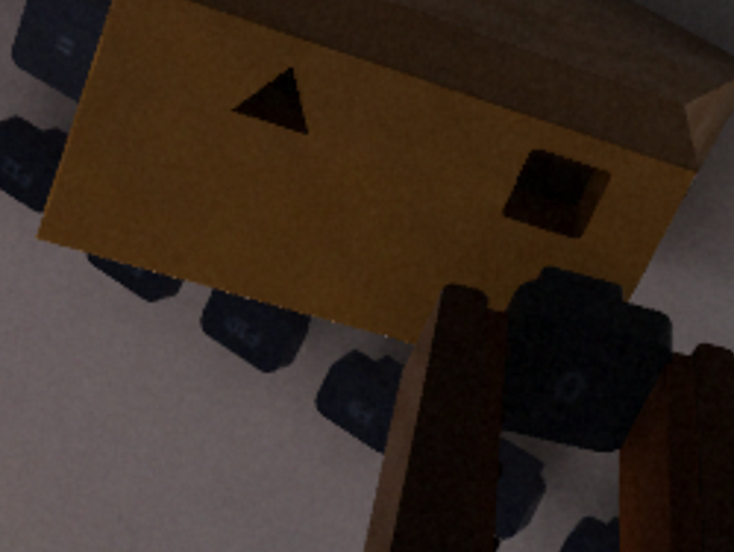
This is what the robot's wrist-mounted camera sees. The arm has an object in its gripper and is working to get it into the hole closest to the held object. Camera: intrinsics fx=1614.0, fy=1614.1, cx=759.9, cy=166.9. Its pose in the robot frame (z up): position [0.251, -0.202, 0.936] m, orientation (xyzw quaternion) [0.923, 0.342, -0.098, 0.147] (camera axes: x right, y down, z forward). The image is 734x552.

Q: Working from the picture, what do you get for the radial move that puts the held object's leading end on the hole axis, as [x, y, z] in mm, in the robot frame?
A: [-0.4, 0.2, 0.3]
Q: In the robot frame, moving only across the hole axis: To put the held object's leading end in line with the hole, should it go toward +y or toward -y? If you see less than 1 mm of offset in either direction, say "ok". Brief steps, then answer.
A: Move to the right ≈ -0.3 mm, along [0.67, 0.61, -0.41]
Move further from the camera ≈ -0.5 mm, along [0.52, -0.79, -0.32]
y: -0.3 × 0.61 + -0.5 × -0.79 = 0.2 mm
Answer: ok
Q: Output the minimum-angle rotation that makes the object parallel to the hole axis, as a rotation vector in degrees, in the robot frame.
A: [-3, -2, 2]
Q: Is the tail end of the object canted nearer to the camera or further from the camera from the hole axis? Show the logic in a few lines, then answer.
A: Leading end at (568, 306)
10 mm back along its center line: (573, 374)
If it were straight, that would be at (574, 368)
The difference has a component of 5.7 px further from the camera
At about 8.26 px/mm, that's 5.7 / 8.26 = 0.7 mm
Its tail end leans asin(0.7 / 10) = 4° that way, so its leading end points nearer to the camera
Answer: Further
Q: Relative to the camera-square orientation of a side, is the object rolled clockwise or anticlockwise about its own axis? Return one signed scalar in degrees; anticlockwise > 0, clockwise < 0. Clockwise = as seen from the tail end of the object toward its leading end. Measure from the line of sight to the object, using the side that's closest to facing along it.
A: -25
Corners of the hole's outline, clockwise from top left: (532, 146), (613, 173), (579, 240), (500, 215)
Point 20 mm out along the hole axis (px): (565, 300)
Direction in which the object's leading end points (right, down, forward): [-0.14, -0.58, 0.80]
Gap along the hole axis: 20.3 mm
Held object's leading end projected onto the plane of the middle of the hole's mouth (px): (559, 198)
